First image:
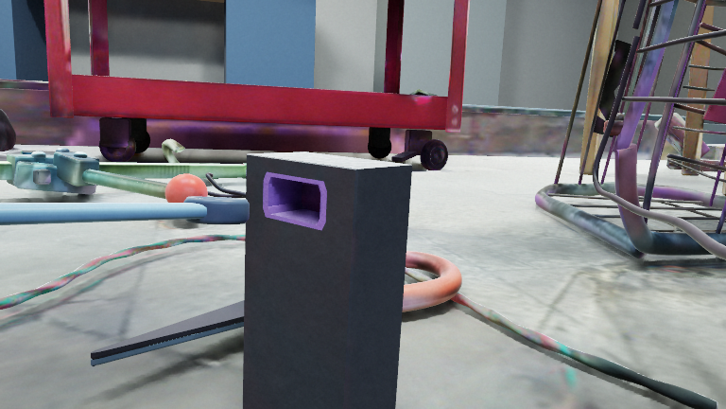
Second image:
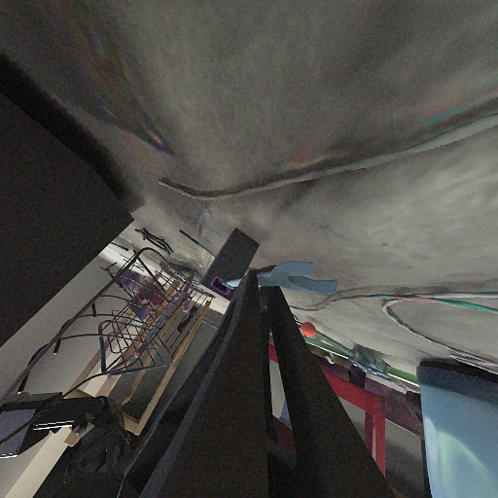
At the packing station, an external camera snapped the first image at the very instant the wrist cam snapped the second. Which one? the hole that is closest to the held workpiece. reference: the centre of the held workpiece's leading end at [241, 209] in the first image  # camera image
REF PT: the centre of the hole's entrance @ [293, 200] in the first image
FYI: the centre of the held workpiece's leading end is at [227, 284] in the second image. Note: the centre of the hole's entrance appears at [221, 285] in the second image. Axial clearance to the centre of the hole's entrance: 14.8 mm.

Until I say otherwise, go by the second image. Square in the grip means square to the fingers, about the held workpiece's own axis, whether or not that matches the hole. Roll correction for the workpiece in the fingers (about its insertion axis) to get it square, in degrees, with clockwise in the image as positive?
-6°
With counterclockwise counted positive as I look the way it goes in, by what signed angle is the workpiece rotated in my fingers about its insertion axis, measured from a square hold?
-6°
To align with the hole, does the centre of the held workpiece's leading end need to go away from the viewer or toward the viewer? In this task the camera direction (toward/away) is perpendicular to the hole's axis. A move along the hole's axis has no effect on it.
toward
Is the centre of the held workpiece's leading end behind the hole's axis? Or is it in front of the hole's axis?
behind
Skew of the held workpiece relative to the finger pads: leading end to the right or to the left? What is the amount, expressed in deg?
left, 1°
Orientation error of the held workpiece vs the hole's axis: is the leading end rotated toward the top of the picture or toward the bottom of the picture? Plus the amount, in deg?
up, 2°
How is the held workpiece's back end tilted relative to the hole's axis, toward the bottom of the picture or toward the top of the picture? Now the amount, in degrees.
down, 2°
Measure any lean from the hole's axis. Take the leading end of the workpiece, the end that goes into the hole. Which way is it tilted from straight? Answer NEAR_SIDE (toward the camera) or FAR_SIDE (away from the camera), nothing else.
FAR_SIDE
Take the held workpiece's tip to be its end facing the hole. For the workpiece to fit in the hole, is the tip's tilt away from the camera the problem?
Yes
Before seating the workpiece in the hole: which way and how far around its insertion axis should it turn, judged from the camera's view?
clockwise 4°
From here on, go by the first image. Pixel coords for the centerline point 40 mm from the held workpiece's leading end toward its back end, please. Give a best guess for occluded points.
[56, 212]
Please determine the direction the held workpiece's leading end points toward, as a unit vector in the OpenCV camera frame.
[0.57, -0.01, 0.82]
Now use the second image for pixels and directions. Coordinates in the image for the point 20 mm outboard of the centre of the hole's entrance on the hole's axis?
[227, 283]
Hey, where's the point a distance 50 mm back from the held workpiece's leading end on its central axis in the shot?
[242, 282]
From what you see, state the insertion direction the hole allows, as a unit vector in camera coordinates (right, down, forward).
[-0.43, 0.28, 0.86]
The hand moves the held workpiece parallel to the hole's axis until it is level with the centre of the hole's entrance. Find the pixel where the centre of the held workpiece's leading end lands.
[223, 285]
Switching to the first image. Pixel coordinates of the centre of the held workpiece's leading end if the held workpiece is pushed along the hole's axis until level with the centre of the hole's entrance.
[288, 203]
